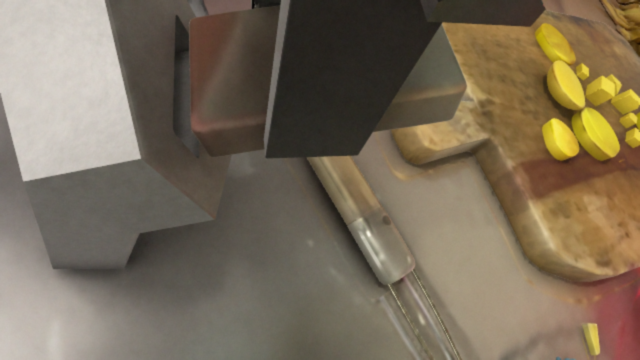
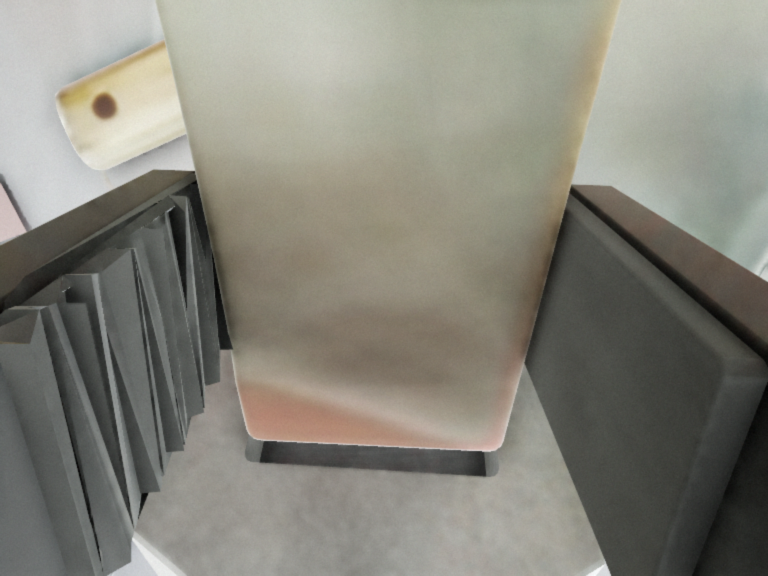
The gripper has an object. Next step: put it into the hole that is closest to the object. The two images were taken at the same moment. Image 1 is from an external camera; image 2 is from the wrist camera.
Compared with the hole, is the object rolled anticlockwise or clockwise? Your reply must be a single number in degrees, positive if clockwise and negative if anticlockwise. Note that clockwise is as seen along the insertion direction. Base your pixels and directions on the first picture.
0
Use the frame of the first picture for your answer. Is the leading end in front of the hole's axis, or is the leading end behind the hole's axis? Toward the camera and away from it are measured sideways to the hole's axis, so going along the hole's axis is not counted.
Behind
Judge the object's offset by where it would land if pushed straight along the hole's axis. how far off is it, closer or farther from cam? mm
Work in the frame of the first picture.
farther, 1 mm
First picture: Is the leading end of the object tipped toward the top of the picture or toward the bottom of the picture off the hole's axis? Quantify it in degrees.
3° up
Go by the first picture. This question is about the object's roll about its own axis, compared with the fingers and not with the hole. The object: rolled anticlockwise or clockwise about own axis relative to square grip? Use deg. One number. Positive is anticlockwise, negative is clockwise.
-2
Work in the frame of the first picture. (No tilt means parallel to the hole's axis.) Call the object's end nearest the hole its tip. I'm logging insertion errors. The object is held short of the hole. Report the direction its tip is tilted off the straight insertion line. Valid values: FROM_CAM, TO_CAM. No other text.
TO_CAM
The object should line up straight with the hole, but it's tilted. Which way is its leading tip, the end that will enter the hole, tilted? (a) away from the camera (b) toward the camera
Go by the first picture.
b
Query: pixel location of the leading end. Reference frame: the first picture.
(196, 86)
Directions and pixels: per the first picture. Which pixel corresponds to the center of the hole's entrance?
(187, 84)
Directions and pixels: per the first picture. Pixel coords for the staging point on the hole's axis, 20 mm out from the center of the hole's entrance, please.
(245, 72)
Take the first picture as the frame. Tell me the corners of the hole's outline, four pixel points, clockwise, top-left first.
(175, 11), (198, 50), (199, 160), (172, 131)
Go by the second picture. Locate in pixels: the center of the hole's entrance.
(373, 425)
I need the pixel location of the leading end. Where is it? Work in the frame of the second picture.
(374, 411)
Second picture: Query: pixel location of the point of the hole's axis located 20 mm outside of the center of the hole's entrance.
(373, 361)
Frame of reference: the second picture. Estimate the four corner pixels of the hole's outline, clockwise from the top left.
(262, 380), (491, 393), (500, 477), (240, 461)
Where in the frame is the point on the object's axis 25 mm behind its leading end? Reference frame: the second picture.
(376, 316)
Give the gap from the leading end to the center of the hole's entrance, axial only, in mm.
3
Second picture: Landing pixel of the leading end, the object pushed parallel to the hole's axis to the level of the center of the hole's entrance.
(374, 418)
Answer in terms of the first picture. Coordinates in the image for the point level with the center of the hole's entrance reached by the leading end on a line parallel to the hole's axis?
(189, 88)
